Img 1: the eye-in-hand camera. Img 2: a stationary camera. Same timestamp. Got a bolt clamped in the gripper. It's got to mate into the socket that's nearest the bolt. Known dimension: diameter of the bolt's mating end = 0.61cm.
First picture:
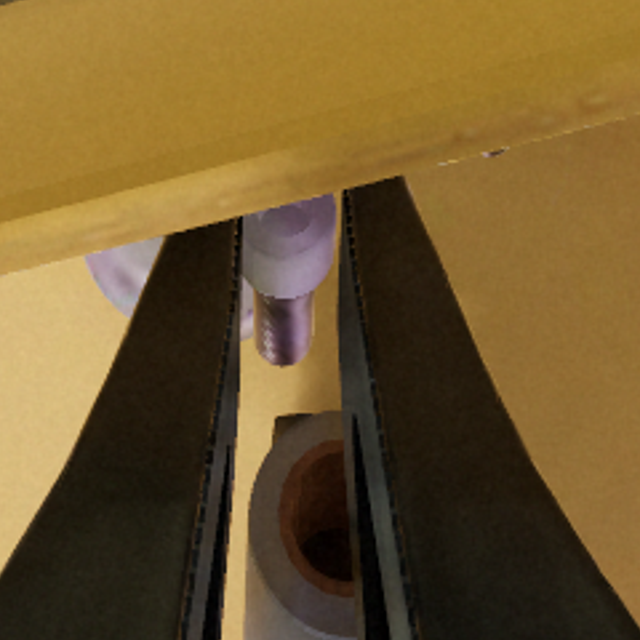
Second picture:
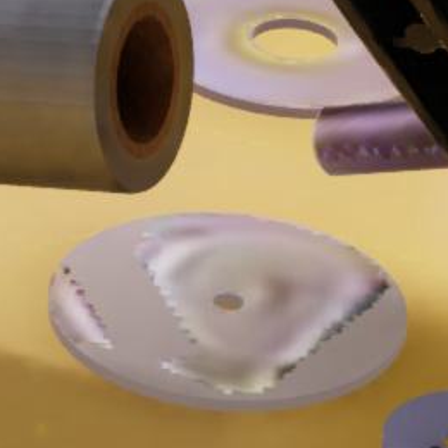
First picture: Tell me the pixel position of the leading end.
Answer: x=283, y=336
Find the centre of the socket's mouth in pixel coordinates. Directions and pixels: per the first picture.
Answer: x=345, y=513
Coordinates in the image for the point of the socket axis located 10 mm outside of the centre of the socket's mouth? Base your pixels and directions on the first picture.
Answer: x=351, y=450
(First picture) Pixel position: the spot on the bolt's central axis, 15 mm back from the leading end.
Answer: x=284, y=254
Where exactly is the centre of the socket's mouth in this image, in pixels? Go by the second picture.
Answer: x=145, y=79
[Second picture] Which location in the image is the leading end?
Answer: x=324, y=141
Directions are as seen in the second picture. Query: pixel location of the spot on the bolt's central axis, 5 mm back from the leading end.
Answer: x=377, y=137
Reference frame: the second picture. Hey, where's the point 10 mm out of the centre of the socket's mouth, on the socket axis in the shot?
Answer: x=253, y=86
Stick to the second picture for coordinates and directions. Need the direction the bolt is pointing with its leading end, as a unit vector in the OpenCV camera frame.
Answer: [-0.93, 0.08, 0.37]
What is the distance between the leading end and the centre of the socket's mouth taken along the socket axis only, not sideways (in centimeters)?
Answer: 1.23
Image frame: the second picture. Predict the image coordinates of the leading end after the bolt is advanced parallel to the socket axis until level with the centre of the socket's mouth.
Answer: x=195, y=132
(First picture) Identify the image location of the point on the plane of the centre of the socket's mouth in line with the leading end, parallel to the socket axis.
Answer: x=279, y=412
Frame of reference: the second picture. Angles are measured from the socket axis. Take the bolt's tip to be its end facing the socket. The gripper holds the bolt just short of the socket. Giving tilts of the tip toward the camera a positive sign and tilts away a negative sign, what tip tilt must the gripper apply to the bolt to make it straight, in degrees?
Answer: +3°
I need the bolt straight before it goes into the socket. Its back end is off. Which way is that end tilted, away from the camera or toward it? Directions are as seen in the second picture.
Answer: Toward the camera.
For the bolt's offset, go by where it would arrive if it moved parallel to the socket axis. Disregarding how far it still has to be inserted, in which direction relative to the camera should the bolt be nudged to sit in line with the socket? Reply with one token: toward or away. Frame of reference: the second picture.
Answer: toward
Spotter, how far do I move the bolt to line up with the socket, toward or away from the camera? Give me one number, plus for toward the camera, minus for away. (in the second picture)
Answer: +10.6 mm
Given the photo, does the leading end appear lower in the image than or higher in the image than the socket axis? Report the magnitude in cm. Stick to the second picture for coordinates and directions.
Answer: 0.43 cm lower
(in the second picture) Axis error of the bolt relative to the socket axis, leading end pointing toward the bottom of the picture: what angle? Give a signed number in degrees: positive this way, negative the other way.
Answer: 7
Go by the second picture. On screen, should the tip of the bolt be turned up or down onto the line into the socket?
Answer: up
